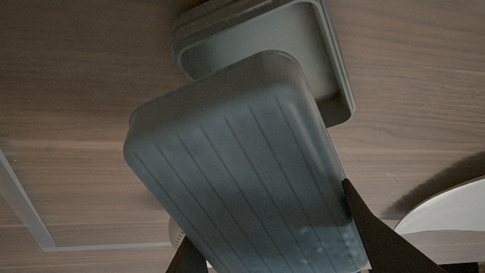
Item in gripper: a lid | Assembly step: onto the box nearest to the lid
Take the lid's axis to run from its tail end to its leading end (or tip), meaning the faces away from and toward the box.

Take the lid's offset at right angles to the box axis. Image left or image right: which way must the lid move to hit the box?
Image right
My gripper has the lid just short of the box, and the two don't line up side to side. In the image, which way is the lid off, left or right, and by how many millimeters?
Left, 18.5 mm
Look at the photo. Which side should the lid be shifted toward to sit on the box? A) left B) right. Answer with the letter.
B
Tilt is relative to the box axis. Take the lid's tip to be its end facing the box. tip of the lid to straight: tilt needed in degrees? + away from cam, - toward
-24°
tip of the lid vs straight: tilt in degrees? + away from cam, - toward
+24°
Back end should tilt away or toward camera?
away
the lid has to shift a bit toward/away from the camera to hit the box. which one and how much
away, 10.2 mm
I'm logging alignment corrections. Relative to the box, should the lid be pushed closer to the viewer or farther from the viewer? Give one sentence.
It should be pushed farther from the viewer.
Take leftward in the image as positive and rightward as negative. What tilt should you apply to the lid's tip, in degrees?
4°
